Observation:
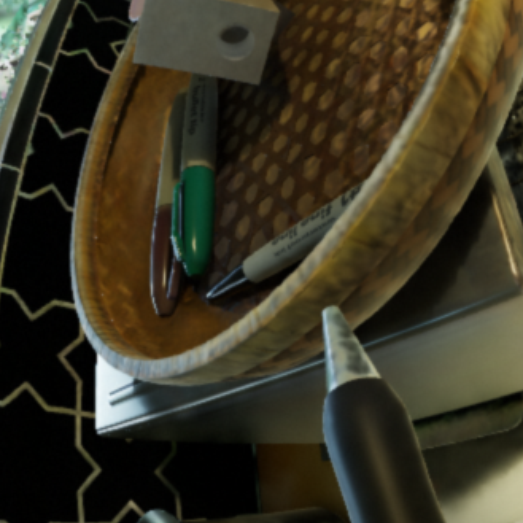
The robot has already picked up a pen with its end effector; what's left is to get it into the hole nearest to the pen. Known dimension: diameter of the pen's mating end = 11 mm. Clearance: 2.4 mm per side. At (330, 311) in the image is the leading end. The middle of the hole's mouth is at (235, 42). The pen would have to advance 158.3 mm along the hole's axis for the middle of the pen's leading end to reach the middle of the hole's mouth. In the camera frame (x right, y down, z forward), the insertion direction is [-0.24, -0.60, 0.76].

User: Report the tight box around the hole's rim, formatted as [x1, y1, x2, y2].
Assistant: [216, 23, 254, 60]
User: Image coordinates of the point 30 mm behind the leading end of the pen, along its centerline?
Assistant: (391, 502)
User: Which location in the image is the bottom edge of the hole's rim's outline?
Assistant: (237, 60)
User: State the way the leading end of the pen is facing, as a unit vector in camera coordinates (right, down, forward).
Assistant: [-0.26, -0.69, 0.68]
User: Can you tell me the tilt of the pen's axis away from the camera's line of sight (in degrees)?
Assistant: 51.5°
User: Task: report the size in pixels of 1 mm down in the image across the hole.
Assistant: 2.3
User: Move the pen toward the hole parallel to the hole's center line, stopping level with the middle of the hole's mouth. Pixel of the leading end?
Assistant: (253, 51)
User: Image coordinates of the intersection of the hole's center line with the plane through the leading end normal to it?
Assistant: (280, 295)
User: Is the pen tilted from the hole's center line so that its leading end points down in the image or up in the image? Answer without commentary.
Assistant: Up
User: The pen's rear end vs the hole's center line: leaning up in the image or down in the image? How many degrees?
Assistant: Down, 6.9°
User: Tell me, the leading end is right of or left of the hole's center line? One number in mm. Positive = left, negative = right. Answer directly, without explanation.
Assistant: -7.1
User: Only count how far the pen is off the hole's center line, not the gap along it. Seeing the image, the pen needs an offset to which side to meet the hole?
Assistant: The left
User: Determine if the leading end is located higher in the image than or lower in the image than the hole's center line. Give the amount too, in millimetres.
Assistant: Lower, 4.7 mm
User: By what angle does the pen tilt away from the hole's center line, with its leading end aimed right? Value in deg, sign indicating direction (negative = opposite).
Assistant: -1.3
